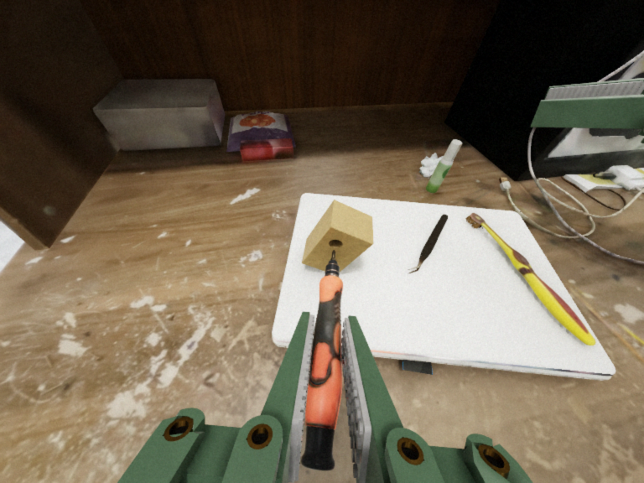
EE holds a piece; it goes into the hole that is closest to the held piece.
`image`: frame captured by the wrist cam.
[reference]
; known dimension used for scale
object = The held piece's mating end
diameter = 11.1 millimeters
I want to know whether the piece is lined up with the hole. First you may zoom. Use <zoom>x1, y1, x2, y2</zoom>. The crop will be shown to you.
<zoom>280, 210, 380, 310</zoom>
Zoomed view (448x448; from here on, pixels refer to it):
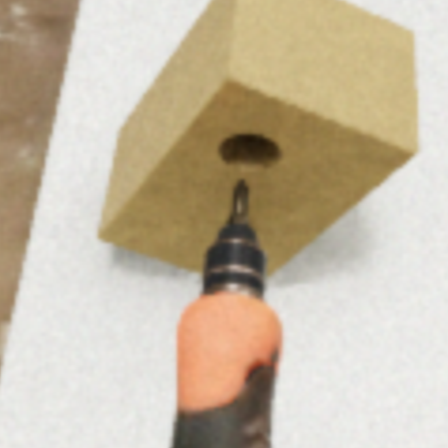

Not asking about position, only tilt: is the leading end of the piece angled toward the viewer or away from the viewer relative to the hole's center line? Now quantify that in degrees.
5 degrees away

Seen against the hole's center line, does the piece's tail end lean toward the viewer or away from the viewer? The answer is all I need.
toward
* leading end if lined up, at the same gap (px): (248, 167)
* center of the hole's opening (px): (250, 153)

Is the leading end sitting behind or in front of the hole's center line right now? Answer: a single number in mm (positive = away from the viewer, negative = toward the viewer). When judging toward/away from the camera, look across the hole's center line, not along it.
+4
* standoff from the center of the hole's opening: 3 mm
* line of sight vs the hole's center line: 53 degrees
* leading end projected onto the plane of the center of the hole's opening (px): (243, 165)

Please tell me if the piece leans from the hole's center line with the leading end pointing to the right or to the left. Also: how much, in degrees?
1 degree left
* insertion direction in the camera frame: [0.11, -0.79, 0.61]
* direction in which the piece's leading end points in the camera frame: [0.10, -0.74, 0.67]
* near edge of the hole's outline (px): (252, 133)
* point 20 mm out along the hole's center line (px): (241, 242)
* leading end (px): (241, 179)
